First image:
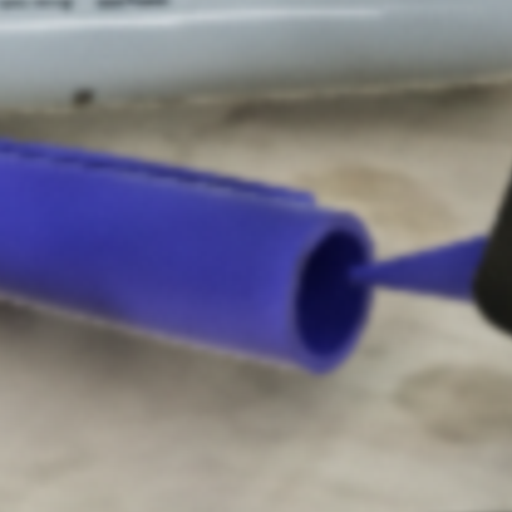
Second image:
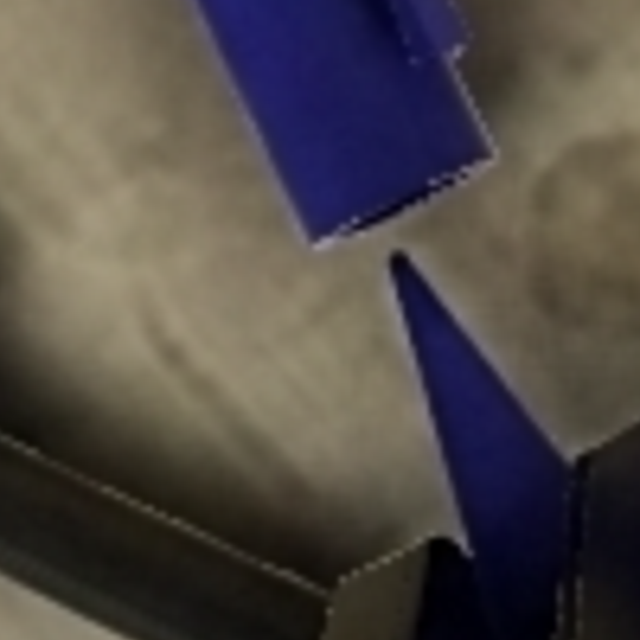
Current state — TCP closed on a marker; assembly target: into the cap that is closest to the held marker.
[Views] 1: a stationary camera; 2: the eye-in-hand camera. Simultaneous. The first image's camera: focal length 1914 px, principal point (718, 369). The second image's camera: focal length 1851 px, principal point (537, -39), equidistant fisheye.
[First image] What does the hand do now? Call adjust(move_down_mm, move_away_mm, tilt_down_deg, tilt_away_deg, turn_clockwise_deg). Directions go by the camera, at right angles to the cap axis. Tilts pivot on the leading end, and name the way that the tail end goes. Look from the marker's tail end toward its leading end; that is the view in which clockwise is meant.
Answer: adjust(1.4, 1.9, 12, 1, 0)
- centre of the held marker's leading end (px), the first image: (350, 276)
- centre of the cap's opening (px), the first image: (332, 293)
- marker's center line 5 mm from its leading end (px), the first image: (413, 273)
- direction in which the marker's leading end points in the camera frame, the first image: [-0.94, 0.02, 0.33]
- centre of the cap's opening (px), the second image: (405, 204)
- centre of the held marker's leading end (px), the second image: (393, 253)
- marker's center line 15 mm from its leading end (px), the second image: (518, 496)
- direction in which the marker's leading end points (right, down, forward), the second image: [-0.46, -0.82, 0.35]
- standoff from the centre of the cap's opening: 2 mm
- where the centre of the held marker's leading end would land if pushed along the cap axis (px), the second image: (375, 216)
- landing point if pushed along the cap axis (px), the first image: (322, 270)
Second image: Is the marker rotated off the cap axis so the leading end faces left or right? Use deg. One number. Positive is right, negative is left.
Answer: -1
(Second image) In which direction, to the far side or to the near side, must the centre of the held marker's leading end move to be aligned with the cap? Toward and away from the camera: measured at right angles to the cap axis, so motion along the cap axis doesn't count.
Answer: far side
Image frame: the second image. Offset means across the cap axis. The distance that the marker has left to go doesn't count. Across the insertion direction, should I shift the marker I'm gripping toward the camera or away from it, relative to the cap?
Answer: I should shift it away from the camera.
